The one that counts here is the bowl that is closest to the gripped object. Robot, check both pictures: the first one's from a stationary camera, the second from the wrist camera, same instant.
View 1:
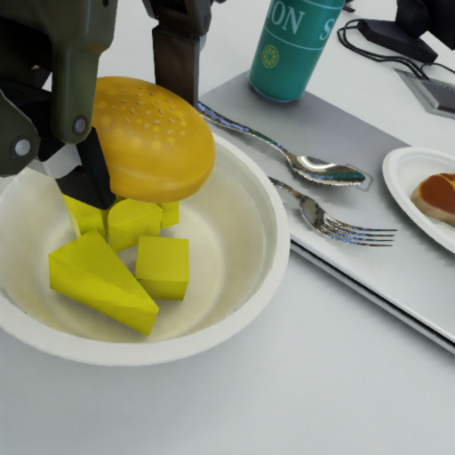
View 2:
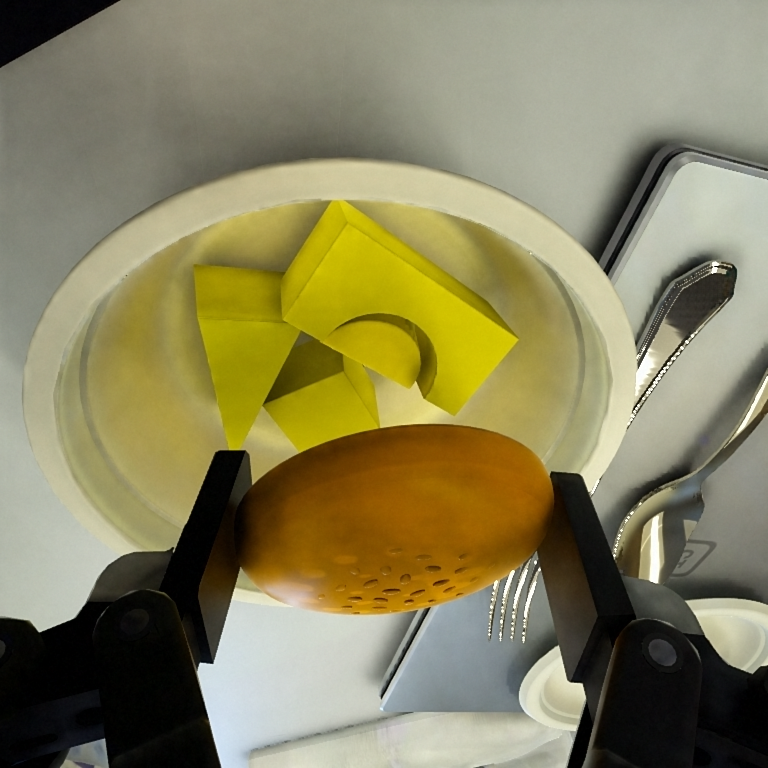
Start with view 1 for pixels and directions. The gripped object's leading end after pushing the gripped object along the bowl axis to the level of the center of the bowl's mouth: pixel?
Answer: [140, 183]
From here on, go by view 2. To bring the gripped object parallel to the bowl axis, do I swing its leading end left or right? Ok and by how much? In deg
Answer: Right, 1°
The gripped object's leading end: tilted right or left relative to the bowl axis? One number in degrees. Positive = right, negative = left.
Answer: -1
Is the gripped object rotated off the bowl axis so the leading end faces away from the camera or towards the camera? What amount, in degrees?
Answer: Towards, 11°
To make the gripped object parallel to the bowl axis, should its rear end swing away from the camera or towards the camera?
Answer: Towards
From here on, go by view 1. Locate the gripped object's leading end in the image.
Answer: [142, 143]
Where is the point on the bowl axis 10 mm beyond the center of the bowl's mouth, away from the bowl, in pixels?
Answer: [146, 186]
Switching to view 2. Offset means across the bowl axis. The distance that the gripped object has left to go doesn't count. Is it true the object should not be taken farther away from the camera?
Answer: No
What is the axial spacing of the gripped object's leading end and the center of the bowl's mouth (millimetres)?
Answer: 25.6 mm
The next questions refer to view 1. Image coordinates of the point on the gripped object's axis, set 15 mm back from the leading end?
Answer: [150, 117]
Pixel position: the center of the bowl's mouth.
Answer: [145, 200]
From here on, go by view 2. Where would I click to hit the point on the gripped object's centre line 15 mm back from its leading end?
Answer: [402, 575]
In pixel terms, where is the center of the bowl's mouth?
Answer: [346, 454]
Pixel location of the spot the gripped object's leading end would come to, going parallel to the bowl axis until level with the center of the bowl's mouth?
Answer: [380, 432]
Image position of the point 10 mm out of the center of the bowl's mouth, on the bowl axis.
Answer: [348, 482]
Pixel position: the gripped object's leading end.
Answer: [392, 511]
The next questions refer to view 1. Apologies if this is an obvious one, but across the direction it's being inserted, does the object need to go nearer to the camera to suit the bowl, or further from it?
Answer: nearer
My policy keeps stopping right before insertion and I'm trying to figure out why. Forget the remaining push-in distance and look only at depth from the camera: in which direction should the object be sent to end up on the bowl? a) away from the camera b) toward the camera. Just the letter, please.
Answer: b
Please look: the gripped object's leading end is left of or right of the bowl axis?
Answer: Left
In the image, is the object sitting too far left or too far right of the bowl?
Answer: Left
